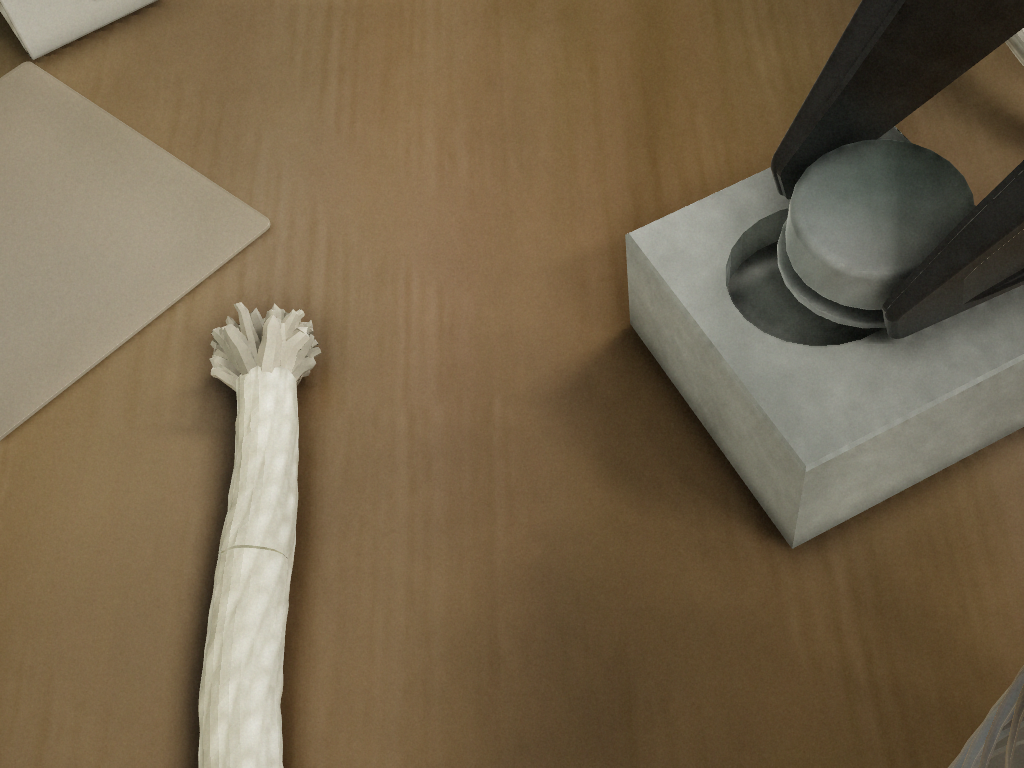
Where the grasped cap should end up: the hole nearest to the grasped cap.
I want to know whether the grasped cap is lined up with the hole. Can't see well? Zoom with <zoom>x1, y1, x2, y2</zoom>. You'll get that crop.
<zoom>604, 100, 1024, 520</zoom>
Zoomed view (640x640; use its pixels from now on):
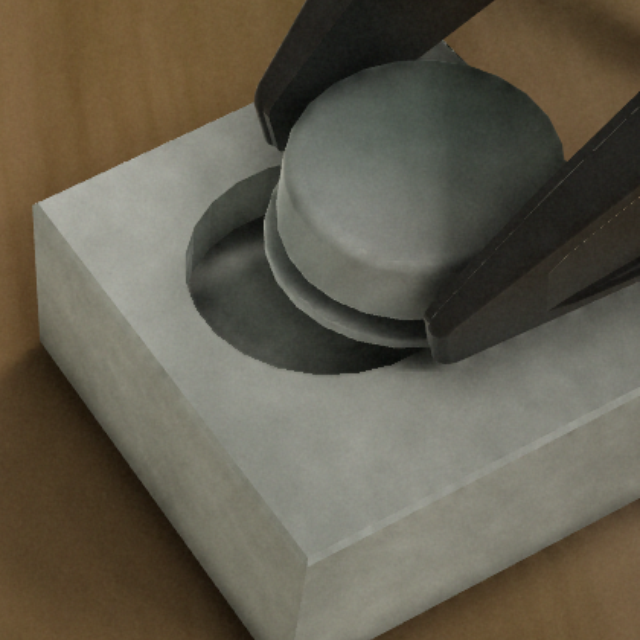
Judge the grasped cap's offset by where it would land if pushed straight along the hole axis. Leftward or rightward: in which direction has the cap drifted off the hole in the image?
Rightward
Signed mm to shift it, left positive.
8 mm
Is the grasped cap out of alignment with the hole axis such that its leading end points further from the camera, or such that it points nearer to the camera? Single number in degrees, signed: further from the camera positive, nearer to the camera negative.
3
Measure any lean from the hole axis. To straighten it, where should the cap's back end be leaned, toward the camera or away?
It should be leaned away from the camera.
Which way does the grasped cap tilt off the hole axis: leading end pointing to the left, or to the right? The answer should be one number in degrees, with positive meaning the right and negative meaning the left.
-1
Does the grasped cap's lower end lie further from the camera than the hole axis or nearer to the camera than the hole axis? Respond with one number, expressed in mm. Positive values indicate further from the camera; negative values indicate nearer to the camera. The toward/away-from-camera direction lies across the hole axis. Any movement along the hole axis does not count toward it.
3
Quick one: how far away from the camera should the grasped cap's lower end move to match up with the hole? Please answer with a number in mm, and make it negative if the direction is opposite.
-3
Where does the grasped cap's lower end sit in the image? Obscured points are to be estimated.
[404, 235]
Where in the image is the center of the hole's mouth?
[327, 262]
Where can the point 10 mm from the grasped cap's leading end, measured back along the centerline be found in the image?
[418, 179]
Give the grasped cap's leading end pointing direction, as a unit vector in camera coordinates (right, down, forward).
[0.10, 0.50, 0.86]
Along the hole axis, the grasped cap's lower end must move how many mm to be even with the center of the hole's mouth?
2 mm
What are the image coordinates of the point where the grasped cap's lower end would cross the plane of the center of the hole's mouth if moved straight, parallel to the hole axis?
[402, 248]
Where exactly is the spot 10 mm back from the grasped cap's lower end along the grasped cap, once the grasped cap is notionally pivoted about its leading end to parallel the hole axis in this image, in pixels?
[416, 175]
